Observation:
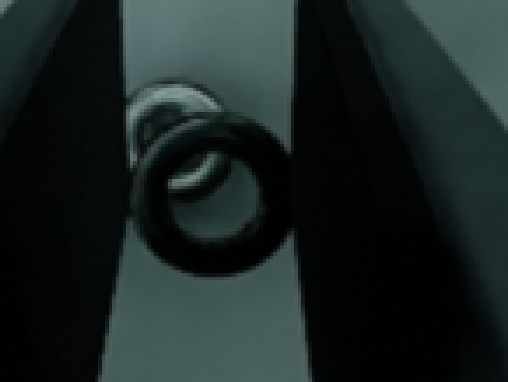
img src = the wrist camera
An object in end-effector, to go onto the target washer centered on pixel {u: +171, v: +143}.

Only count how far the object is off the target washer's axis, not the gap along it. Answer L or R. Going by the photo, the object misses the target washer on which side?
R
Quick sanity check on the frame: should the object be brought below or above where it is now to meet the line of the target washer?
Below
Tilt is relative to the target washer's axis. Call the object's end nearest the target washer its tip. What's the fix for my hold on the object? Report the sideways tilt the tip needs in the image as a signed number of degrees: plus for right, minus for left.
10°
